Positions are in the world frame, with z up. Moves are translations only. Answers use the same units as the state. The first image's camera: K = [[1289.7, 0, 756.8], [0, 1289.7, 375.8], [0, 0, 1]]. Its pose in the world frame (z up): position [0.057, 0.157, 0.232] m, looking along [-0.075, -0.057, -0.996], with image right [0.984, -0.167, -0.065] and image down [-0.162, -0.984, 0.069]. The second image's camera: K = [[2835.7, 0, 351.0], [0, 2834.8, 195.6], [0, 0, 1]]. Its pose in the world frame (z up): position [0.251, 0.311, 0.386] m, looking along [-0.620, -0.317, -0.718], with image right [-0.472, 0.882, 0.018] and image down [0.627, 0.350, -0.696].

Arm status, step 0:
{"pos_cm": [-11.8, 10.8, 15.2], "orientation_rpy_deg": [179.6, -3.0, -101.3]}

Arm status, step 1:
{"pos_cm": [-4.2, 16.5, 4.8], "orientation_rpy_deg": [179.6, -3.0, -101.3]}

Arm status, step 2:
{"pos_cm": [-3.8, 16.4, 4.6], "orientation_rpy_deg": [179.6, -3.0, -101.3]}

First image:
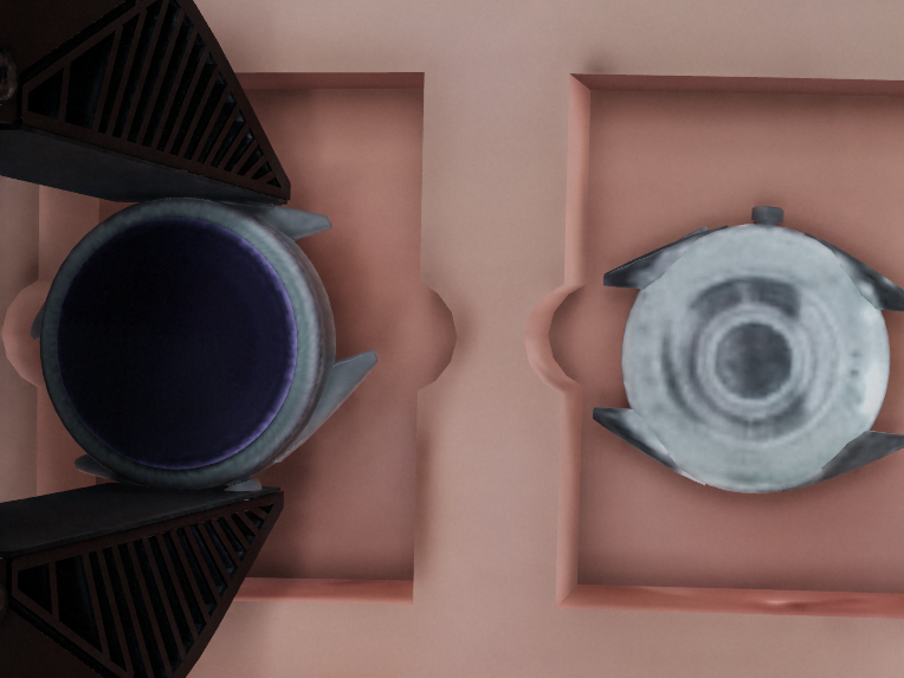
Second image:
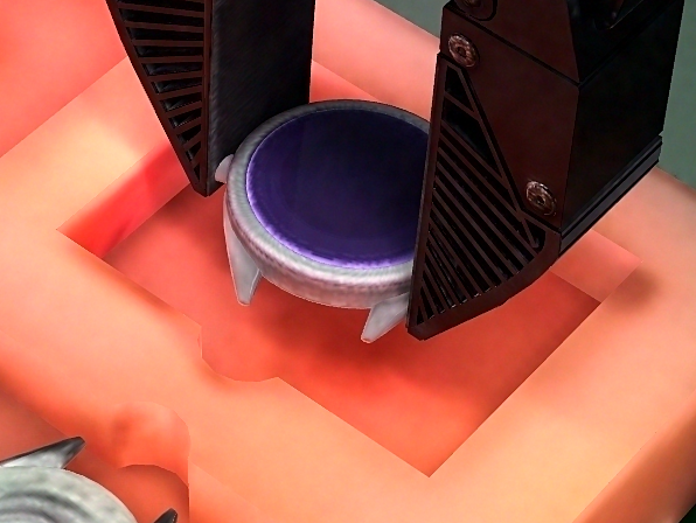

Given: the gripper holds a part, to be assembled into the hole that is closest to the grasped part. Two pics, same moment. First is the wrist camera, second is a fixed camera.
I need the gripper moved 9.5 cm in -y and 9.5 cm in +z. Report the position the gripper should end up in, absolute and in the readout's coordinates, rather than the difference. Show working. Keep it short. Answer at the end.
Now at [-3.8, 16.4, 4.6]
Move by [0.0, -9.5, 9.5]
x: -3.8 + 0.0 = -3.8
y: 16.4 - 9.5 = 6.9
z: 4.6 + 9.5 = 14.1
=> [-3.8, 6.9, 14.1]
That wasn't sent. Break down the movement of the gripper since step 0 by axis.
[8.0, 5.6, -10.6]
